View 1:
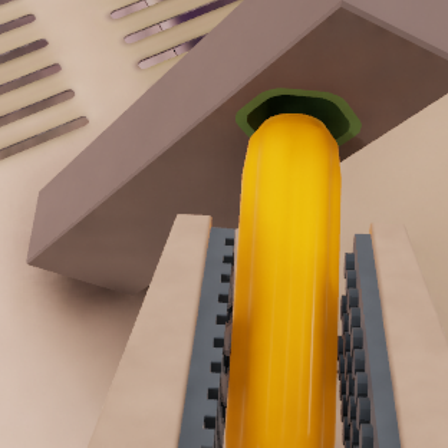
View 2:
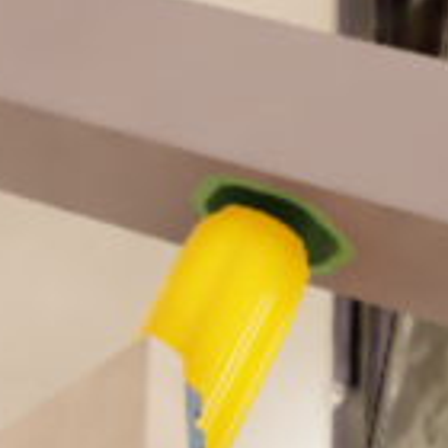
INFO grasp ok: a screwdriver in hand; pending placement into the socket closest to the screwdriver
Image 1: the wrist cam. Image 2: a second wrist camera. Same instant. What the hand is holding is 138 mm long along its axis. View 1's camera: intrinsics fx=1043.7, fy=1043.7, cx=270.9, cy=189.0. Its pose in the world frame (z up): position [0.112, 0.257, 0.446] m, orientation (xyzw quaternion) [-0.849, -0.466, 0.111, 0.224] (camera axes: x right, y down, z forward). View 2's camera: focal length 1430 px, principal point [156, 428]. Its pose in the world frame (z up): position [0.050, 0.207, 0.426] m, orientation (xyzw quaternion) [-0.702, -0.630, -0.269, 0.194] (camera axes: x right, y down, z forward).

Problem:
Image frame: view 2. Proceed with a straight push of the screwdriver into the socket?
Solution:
Not yet. Tilt the screwdriver's back end 2° right and 3° closer to the camera, pivoting on its leading end. Move the screwdriver 0.6 mm right. Then guide it straight in.
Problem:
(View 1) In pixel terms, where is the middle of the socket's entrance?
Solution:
[298, 122]
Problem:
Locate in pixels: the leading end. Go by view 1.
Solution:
[294, 125]
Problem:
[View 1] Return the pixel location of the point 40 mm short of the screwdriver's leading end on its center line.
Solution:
[280, 408]
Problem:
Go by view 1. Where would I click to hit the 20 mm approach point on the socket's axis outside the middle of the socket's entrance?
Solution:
[291, 251]
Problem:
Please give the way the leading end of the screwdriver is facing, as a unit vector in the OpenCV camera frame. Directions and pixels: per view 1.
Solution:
[0.05, -0.91, 0.42]
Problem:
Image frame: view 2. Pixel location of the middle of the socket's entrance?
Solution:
[271, 226]
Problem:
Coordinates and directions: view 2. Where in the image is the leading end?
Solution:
[265, 226]
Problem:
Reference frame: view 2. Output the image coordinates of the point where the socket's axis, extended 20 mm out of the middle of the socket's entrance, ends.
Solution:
[190, 403]
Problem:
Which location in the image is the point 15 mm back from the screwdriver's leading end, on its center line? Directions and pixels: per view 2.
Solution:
[197, 358]
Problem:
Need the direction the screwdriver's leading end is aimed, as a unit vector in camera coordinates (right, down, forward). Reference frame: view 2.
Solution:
[0.45, -0.87, 0.19]
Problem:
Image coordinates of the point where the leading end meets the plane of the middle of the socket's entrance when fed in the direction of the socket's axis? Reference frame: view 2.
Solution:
[266, 223]
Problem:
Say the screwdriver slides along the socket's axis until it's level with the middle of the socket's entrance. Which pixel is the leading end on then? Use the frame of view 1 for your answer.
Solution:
[294, 123]
